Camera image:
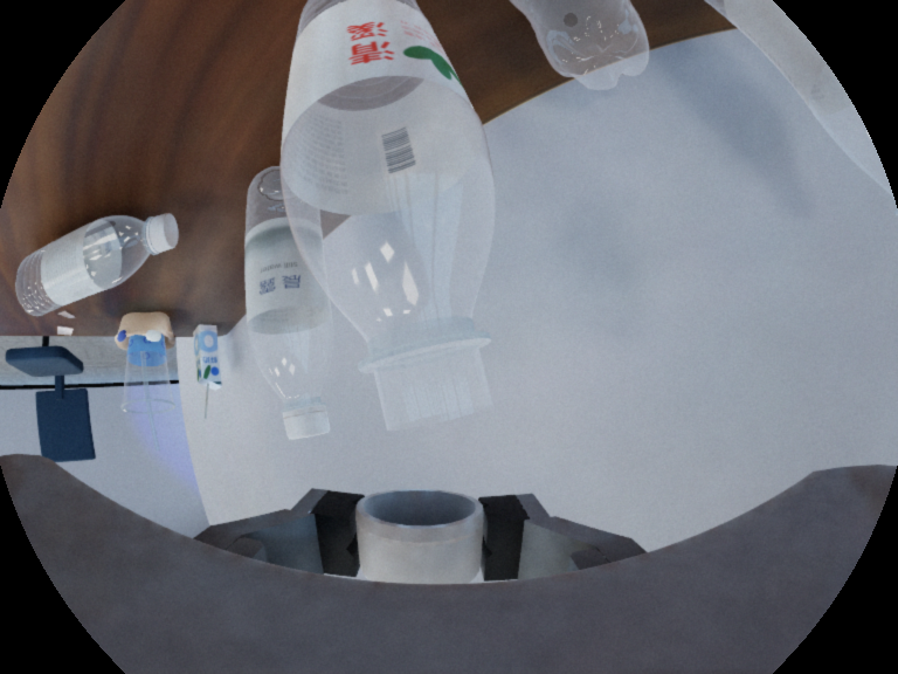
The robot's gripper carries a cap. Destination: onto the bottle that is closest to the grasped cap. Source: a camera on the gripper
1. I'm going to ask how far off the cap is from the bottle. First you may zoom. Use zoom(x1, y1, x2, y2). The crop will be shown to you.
zoom(160, 304, 530, 674)
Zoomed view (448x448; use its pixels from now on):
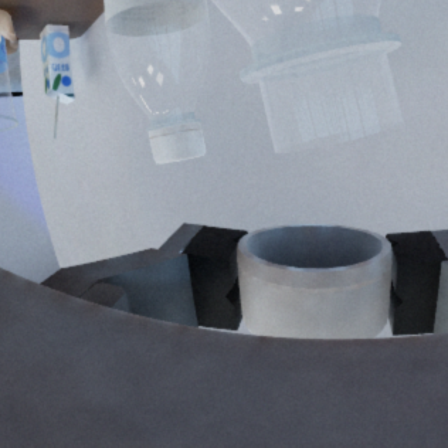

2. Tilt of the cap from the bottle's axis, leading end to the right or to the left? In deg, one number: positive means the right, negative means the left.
14

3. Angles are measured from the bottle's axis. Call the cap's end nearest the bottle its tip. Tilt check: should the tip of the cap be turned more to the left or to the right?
left

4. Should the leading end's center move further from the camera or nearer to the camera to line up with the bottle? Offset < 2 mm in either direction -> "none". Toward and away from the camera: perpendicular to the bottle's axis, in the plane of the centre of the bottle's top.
none

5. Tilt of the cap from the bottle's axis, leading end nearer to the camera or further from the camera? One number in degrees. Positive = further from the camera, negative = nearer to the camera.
0

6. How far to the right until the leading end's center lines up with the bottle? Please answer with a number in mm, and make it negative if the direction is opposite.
10.2

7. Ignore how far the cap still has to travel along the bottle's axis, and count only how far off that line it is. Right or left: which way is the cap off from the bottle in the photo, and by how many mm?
Left, 10.2 mm
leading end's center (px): (314, 243)
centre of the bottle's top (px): (322, 66)
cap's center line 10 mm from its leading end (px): (314, 287)
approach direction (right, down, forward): [-0.24, -0.96, 0.16]
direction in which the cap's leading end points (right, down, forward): [0.01, -0.98, 0.20]

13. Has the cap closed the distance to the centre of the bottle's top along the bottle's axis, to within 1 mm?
no
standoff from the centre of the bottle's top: 34.8 mm
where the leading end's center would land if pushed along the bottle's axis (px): (273, 77)
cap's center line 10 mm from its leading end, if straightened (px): (326, 285)
